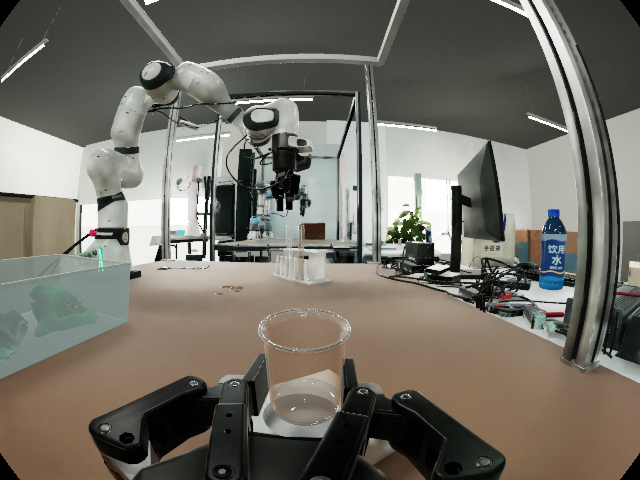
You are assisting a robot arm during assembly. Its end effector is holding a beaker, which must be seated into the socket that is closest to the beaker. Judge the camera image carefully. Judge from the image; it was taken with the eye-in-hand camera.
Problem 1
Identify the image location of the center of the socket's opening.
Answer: [301, 413]
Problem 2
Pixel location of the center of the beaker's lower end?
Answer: [306, 403]
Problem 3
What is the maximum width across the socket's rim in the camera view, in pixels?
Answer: 77 px
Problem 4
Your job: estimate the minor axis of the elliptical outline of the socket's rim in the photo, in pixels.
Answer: 45 px
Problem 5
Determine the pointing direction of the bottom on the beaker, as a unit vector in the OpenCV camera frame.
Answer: [-0.01, 0.99, 0.16]
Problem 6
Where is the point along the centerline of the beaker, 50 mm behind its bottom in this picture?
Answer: [304, 339]
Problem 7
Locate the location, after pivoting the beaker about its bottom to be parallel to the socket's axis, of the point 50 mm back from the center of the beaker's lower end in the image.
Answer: [305, 334]
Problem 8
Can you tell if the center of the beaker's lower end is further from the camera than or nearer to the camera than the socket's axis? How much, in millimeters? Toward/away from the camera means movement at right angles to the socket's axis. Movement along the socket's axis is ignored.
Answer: further, 0.5 mm
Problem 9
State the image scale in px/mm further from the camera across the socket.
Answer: 0.9
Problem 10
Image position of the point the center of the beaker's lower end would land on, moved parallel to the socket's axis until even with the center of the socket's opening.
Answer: [306, 413]
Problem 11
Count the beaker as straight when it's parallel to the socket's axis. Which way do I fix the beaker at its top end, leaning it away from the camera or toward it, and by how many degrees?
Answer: Away from the camera, 8°
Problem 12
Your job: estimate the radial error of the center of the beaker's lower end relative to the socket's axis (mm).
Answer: 3.3 mm
